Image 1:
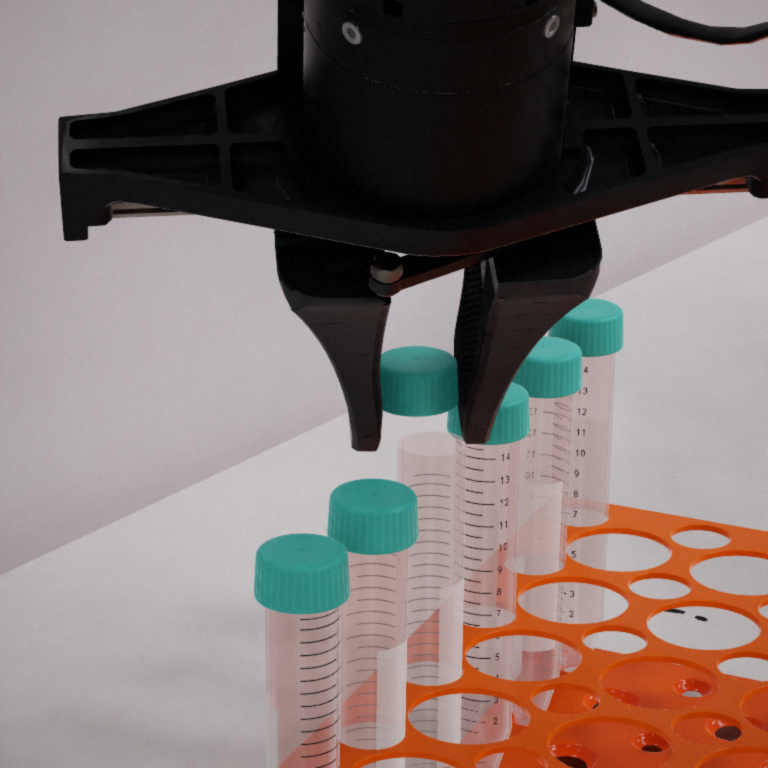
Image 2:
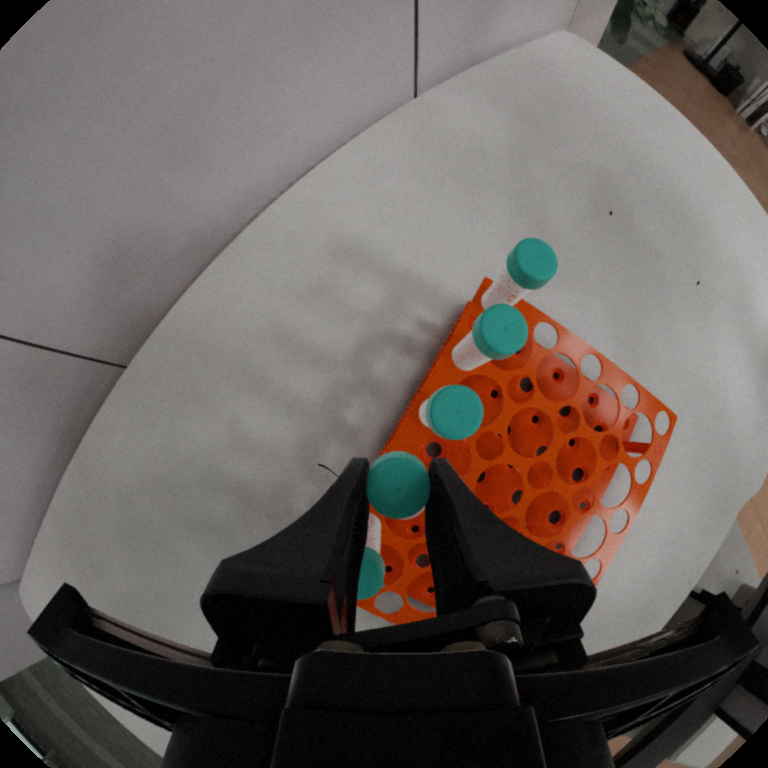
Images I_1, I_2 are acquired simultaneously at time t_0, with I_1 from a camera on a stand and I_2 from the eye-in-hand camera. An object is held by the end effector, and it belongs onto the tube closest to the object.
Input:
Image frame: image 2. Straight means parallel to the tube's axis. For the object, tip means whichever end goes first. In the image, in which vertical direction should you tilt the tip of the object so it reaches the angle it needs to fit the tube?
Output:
Down
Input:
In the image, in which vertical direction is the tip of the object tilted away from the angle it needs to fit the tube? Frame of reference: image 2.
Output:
Up
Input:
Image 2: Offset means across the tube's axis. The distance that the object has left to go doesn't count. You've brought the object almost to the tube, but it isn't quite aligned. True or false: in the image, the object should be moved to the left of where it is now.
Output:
False
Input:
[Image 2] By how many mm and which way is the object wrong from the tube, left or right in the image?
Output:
3 mm left
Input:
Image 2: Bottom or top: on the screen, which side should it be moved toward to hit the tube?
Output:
bottom
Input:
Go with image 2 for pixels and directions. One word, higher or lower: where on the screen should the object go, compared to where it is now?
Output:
lower
